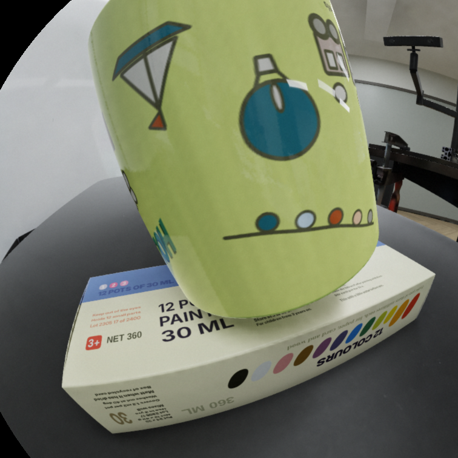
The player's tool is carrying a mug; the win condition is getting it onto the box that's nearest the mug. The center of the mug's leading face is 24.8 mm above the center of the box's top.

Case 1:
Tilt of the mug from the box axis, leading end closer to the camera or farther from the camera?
farther
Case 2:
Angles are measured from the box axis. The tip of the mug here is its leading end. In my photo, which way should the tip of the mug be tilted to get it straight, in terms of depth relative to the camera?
Toward the camera
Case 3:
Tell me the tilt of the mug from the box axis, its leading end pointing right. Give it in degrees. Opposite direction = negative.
20
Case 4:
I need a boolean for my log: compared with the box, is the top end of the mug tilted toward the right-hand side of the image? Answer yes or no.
no
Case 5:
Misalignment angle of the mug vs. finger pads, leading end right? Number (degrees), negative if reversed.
0
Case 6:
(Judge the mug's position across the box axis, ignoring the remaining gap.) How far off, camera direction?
6.9 mm too close to the camera.
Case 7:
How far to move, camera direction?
6.9 mm away from the camera.
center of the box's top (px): [276, 280]
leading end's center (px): [274, 240]
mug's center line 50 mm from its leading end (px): [236, 123]
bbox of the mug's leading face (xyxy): [183, 199, 378, 320]
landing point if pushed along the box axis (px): [271, 288]
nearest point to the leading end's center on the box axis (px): [280, 235]
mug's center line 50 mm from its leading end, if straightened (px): [285, 118]
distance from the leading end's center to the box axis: 7.2 mm
